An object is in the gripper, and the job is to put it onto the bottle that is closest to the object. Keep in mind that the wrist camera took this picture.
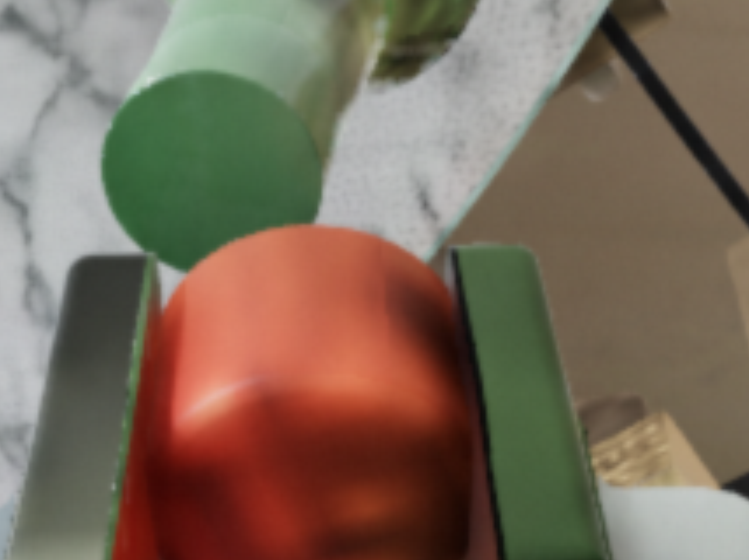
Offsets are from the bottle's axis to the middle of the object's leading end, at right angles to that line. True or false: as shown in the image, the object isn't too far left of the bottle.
True
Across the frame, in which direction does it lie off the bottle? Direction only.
right
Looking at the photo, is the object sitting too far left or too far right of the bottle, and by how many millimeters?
Too far right, 13.2 mm
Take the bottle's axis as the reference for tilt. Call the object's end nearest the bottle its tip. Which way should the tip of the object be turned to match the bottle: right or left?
Right
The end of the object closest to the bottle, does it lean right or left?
It leans left.
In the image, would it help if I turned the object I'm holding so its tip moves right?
Yes
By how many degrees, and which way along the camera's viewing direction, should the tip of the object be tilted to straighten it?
7° away from the camera
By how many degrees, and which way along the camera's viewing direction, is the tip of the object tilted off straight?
7° toward the camera
